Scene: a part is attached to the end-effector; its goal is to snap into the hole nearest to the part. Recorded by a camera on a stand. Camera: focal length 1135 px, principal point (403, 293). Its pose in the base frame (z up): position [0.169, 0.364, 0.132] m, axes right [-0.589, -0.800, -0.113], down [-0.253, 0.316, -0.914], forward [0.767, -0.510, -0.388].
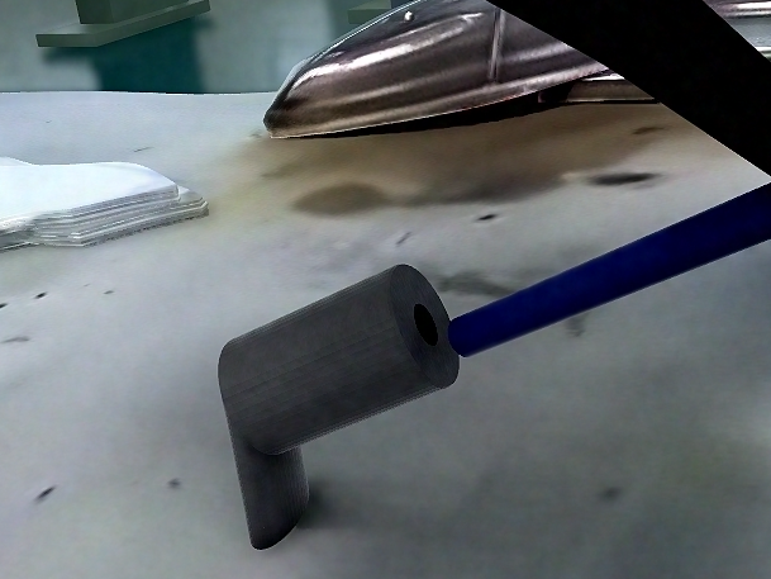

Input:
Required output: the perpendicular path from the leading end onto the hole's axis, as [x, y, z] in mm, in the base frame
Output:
[3.4, -1.6, 3.6]
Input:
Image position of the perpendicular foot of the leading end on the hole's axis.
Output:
(448, 314)
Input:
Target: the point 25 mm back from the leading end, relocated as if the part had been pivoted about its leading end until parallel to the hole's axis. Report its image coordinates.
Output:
(578, 290)
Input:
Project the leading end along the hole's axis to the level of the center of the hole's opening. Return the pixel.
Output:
(432, 350)
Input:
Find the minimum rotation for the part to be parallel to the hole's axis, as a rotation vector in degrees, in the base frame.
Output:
[9, 0, 16]
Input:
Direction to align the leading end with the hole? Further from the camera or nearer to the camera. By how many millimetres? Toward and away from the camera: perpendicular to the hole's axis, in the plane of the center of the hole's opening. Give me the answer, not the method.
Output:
1.9 mm further
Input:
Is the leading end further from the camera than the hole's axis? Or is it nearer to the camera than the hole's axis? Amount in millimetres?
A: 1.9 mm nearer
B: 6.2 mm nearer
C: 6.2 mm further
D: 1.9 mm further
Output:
A
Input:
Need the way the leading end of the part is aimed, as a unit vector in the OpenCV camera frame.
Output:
[-0.67, 0.32, 0.67]
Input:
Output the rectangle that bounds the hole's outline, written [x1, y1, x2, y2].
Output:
[413, 303, 437, 345]
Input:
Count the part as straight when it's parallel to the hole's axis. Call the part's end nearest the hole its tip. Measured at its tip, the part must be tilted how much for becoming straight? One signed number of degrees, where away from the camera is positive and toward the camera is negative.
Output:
-19°
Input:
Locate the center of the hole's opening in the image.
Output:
(425, 324)
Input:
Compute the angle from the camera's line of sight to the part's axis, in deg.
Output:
49
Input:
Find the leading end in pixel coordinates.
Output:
(455, 340)
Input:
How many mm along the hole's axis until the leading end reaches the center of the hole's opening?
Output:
5.0 mm
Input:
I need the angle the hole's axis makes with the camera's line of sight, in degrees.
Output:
67
